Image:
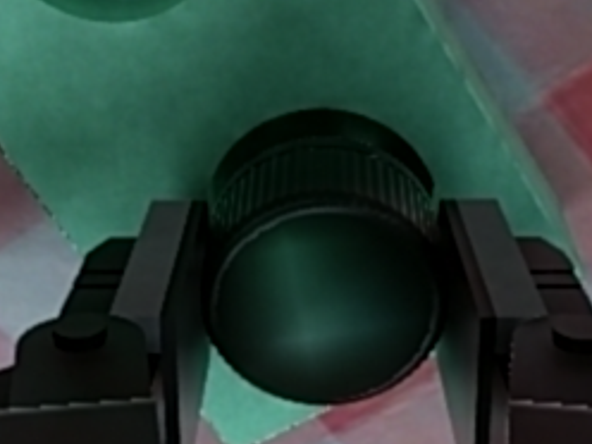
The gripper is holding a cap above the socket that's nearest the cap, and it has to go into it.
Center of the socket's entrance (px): [321, 217]
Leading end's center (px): [323, 241]
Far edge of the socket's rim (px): [318, 318]
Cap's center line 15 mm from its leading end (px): [324, 299]
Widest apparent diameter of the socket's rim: 233 px
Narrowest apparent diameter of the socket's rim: 208 px
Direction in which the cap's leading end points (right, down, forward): [0.05, -0.45, 0.89]
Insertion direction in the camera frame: [0.07, -0.43, 0.90]
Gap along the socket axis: 3.6 mm
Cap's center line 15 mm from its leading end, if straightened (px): [321, 298]
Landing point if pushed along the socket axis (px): [323, 228]
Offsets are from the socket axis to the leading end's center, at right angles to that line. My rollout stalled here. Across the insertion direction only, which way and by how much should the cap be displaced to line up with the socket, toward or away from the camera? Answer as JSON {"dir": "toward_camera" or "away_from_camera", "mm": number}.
{"dir": "toward_camera", "mm": 1.7}
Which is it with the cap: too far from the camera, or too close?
Too far from the camera, 1.7 mm.
